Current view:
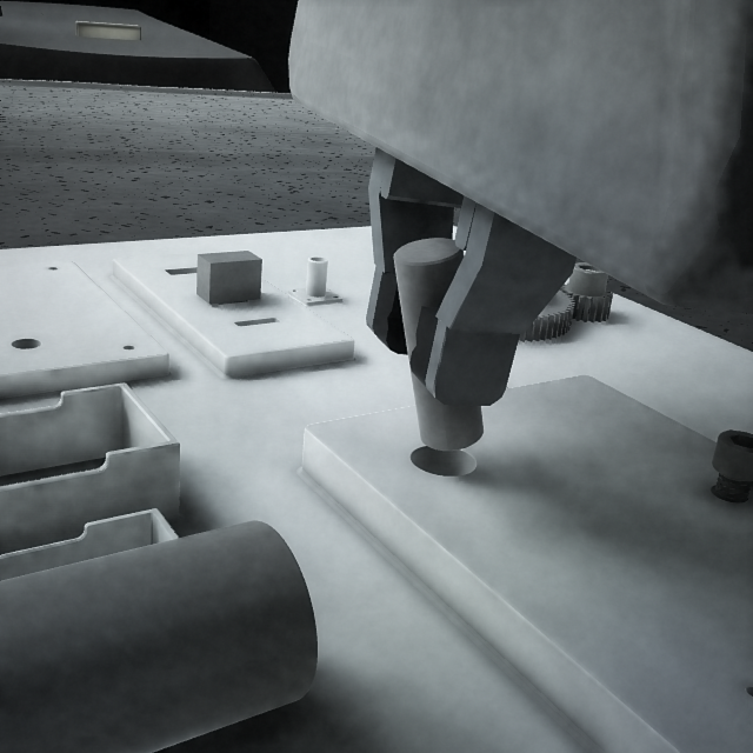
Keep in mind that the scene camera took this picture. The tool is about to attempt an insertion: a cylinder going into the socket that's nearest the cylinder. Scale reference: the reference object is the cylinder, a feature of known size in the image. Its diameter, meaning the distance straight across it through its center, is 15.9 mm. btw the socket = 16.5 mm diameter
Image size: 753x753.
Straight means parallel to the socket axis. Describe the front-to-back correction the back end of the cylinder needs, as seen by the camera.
Leaning away from the camera
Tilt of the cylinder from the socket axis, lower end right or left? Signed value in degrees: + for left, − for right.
-13
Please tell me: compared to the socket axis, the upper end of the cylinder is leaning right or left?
left
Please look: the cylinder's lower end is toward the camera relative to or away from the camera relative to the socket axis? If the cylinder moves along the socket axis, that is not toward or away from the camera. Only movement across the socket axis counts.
toward
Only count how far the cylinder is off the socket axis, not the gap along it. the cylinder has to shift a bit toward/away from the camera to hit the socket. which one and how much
away, 3 mm
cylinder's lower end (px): (452, 434)
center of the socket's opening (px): (443, 459)
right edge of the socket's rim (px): (476, 464)
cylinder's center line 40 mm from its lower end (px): (432, 287)
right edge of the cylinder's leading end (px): (484, 433)
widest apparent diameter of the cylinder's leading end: 64 px
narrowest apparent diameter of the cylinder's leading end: 33 px
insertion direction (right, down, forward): [-0.09, 0.92, 0.38]
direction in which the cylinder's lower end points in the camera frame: [0.15, 0.88, 0.46]
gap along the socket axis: 9 mm
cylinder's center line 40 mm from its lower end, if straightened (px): (472, 281)
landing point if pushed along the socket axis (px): (447, 466)
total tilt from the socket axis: 15°
